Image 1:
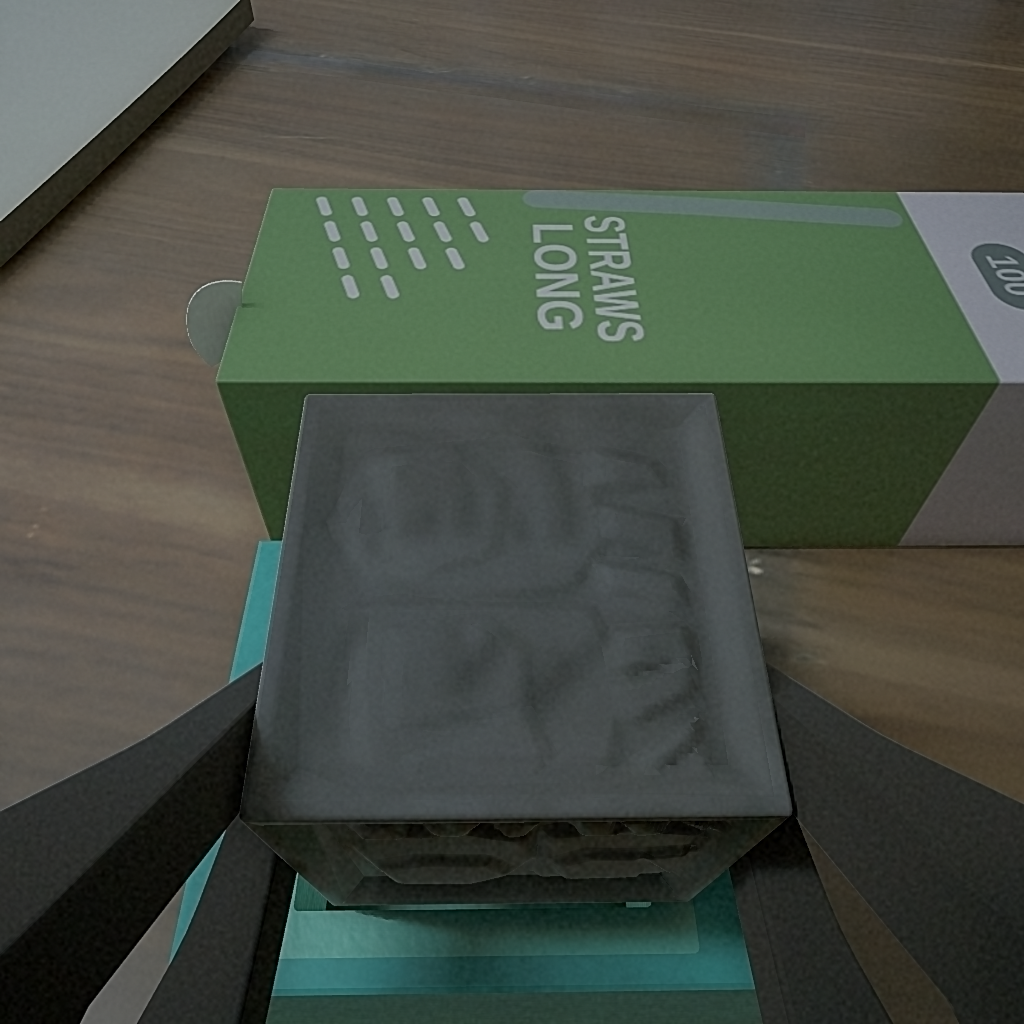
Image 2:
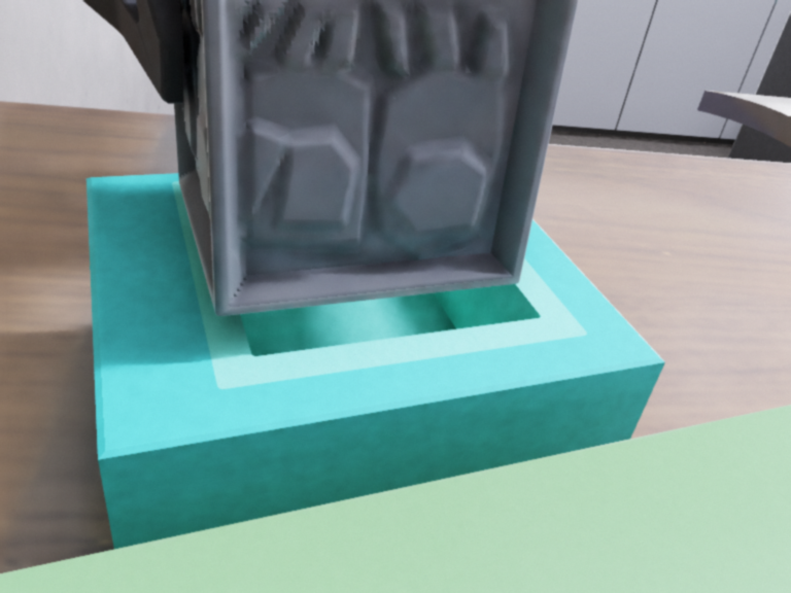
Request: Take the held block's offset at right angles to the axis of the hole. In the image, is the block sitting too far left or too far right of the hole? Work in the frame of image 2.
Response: Left
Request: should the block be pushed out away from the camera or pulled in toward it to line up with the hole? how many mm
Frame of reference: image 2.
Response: pushed out away from the camera, 1.5 mm
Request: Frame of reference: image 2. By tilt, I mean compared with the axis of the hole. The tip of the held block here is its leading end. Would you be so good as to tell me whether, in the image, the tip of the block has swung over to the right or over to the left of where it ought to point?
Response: It has swung 2° over to the right.
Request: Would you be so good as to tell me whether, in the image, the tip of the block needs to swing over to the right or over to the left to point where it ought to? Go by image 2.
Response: It needs to swing 2° over to the left.
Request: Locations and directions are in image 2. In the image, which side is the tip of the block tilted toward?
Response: Right
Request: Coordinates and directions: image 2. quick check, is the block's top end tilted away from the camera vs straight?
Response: yes
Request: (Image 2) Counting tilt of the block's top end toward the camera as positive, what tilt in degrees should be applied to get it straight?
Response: 5°
